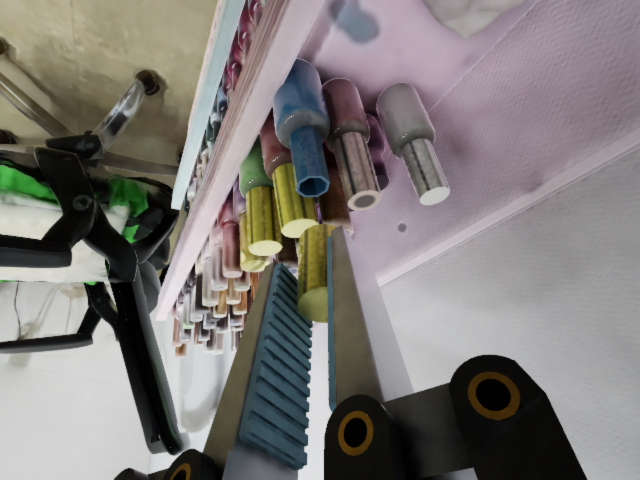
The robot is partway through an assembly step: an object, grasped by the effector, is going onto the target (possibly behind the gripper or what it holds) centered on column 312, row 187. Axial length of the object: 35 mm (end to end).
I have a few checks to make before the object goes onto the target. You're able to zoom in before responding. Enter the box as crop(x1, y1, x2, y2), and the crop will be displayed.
crop(190, 130, 430, 370)
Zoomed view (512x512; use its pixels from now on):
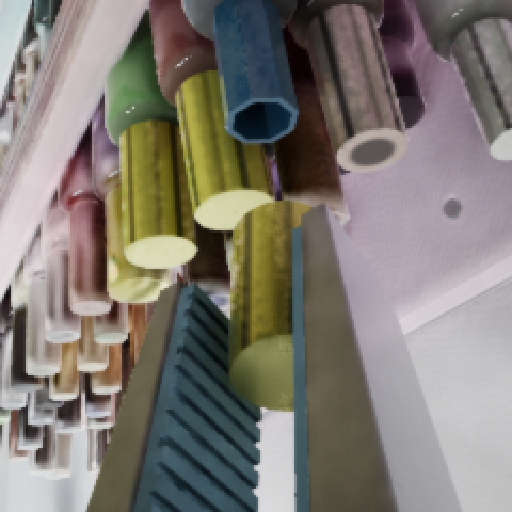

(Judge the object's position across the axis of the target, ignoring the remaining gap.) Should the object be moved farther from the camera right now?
No

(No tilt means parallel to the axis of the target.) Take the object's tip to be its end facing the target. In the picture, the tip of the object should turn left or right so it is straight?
left

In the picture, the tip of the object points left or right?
right

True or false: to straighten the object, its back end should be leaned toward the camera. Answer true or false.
false

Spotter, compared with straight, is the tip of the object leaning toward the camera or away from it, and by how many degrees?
Away from the camera, 22.4°
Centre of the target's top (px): (262, 121)
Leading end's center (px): (282, 239)
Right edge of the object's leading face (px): (333, 233)
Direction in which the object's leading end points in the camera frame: [-0.03, -0.63, 0.77]

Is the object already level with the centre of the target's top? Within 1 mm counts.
No
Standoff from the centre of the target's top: 25.9 mm
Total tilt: 22.8 deg
